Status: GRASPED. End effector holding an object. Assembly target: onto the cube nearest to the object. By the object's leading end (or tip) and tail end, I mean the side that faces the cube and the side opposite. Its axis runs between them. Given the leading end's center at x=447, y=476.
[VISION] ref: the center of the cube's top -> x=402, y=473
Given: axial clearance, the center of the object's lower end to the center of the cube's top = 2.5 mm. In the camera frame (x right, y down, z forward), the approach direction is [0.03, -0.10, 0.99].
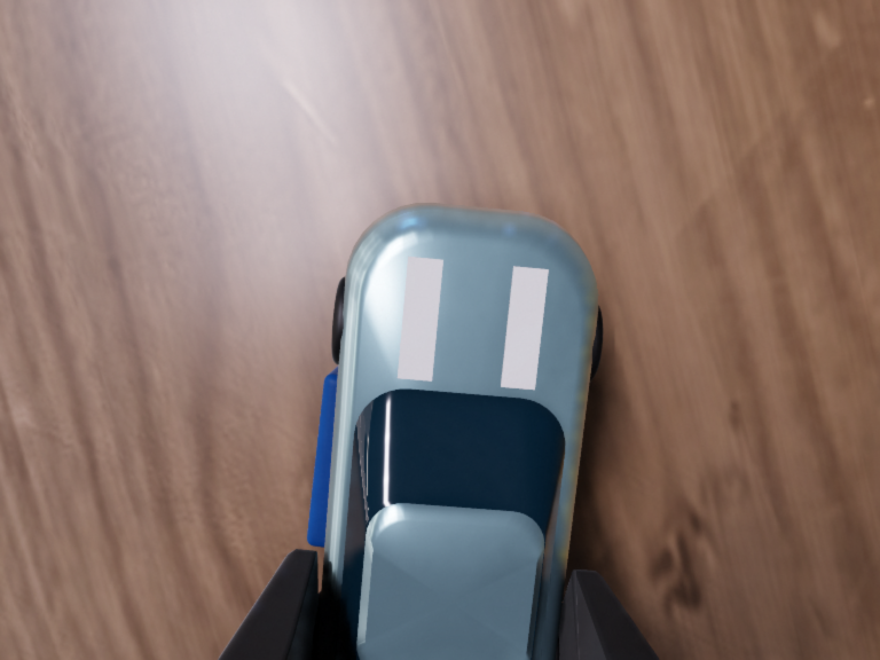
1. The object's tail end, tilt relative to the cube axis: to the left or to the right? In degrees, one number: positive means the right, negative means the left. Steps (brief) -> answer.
Leading end at x=447, y=476
20 mm back along its center line: x=456, y=538
If it were straight, that would be at x=444, y=531
The difference has a component of 12.7 px to the right
At about 9.1 px/mm, that's 12.7 / 9.1 = 1.4 mm
Its tail end leans asin(1.4 / 20) = 4° that way, so its leading end points to the left
So: 4

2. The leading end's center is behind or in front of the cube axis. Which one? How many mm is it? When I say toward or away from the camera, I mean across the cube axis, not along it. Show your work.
Leading end at x=447, y=476, cube at x=402, y=473
Gap along the axis ≈ 2.5 mm
Pushed straight on, it lands at x=447, y=471
Its miss has a component of 9.6 px toward the viewer
Scale that way ≈ 6.93 px/mm
Offset = 9.6 / 6.93 = 1.4 mm
So: in front, 1.4 mm

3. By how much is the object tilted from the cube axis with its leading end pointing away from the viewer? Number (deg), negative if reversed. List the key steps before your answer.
If it were straight, the object would be seen about 17° from end-on
It's seen about 19° from end-on
Its tail end leans 19 - 17 = 2° away from the viewer, so its leading end points toward the viewer
So: -2

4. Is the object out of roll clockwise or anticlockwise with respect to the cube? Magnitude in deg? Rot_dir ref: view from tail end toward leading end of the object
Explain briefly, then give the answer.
Across its leading end, its midline runs from x=329, y=467 to x=564, y=485
Matched to the cube, that would run from x=329, y=465 to x=563, y=488
So it's rolled about 1° anticlockwise
So: anticlockwise, 1°

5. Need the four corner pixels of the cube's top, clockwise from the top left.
x=320, y=372, x=505, y=394, x=482, y=572, x=302, y=550

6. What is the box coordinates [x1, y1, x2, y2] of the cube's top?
[302, 372, 505, 572]

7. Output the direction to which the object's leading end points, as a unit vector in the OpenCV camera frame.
[-0.04, -0.14, 0.99]

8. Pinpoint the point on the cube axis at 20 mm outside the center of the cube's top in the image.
x=388, y=526
